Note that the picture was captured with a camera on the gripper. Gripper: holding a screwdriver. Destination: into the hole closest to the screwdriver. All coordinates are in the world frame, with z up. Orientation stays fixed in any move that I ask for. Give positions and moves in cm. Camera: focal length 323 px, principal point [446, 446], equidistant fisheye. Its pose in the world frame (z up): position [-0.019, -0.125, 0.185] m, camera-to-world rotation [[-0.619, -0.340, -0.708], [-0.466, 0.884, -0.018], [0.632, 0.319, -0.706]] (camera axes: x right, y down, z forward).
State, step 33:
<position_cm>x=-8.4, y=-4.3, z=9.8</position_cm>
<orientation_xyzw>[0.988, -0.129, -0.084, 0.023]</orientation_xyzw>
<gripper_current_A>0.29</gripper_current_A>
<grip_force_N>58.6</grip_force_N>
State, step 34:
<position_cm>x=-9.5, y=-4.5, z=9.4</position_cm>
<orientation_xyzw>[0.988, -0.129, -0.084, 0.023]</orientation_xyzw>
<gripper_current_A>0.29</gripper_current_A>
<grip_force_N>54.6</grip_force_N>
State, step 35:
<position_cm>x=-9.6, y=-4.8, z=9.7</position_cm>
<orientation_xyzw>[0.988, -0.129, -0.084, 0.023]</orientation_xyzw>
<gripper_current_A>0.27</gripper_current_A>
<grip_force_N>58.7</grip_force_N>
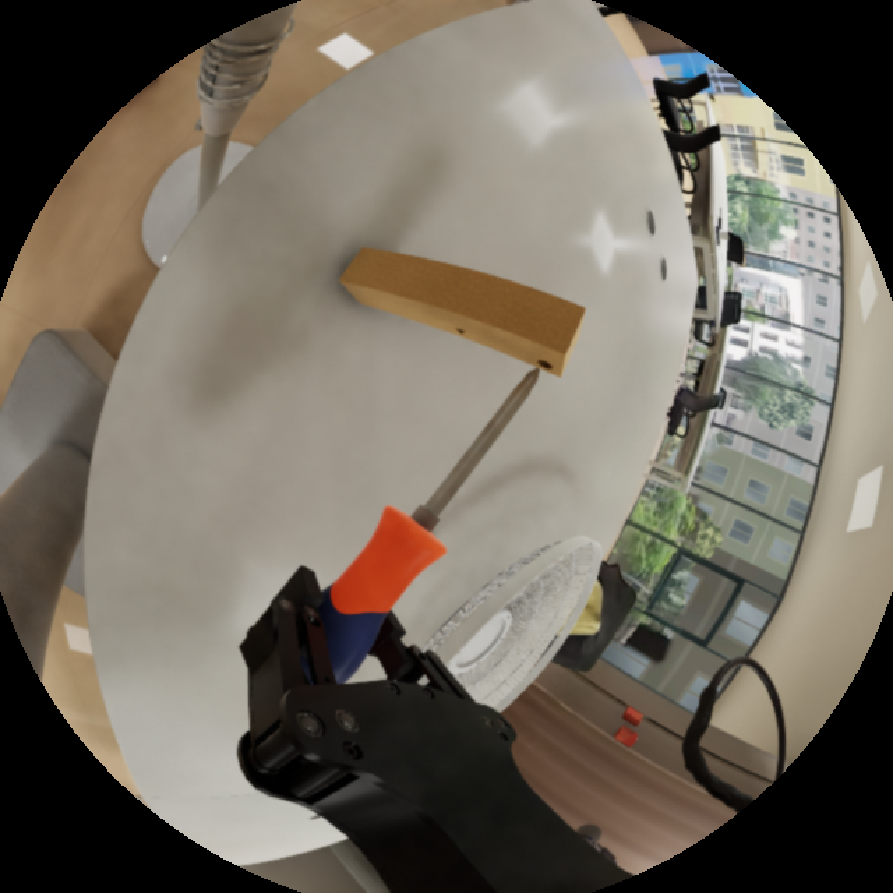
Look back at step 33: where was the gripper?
x=-8.4, y=-4.3, z=9.8

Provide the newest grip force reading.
58.7 N
